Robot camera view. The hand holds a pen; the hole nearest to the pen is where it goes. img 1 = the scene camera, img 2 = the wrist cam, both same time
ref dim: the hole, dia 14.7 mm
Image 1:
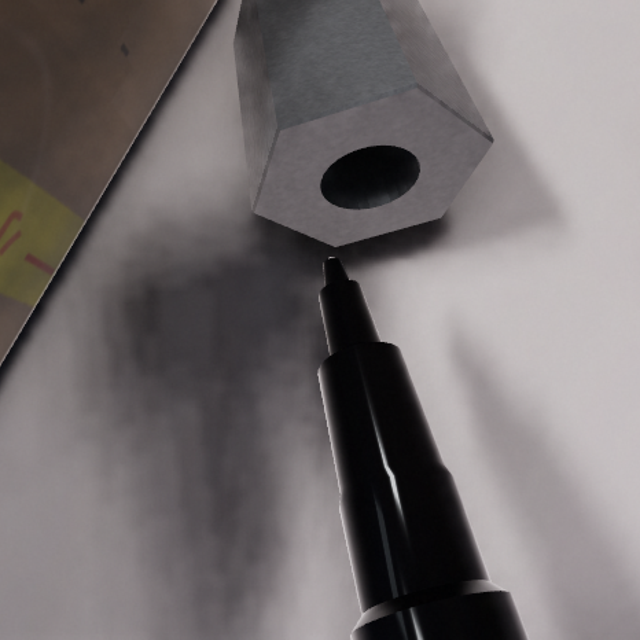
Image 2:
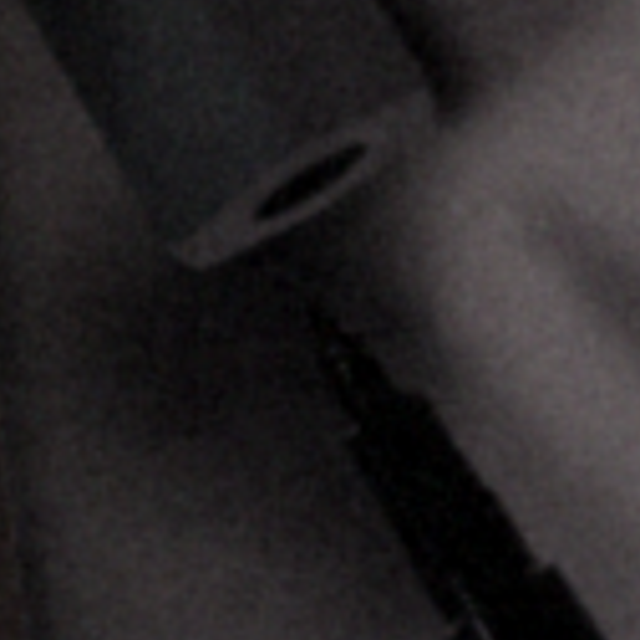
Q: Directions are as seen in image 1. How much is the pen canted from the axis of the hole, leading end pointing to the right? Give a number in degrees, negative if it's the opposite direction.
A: -3

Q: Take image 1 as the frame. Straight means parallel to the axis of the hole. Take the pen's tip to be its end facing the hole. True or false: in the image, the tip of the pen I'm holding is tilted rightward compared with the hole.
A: False

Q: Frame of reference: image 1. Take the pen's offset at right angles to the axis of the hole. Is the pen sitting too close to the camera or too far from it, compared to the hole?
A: Too far

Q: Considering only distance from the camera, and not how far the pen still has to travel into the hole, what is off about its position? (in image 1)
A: It is too far from the camera

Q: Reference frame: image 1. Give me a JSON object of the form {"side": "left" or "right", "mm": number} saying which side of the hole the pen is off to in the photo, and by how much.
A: {"side": "left", "mm": 8.2}

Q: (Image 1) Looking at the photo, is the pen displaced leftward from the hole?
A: Yes

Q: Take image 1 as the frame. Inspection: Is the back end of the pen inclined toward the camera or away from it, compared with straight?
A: The back end is inclined 4° toward the camera.

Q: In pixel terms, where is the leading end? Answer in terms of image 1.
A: [330, 256]

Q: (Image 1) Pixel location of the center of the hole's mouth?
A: [370, 179]

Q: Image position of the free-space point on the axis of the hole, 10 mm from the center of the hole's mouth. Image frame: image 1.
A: [388, 238]

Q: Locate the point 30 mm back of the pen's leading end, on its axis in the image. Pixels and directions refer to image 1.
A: [403, 518]

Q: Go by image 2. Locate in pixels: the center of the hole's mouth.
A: [310, 182]

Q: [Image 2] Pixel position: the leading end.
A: [309, 301]

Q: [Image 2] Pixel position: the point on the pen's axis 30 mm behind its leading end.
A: [462, 543]

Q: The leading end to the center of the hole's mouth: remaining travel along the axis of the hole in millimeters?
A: 10.0 mm

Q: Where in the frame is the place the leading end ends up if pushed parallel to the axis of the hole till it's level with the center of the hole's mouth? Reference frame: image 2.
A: [262, 223]

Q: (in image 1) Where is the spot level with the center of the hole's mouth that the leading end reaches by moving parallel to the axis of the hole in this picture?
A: [317, 197]
